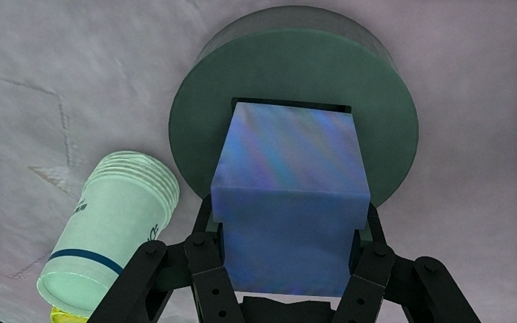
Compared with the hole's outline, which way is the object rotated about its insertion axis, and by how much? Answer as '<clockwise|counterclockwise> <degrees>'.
clockwise 2

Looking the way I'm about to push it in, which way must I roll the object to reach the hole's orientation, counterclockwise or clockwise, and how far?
Counterclockwise, 2°.

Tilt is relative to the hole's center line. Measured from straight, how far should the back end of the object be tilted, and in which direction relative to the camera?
5°, away from the camera
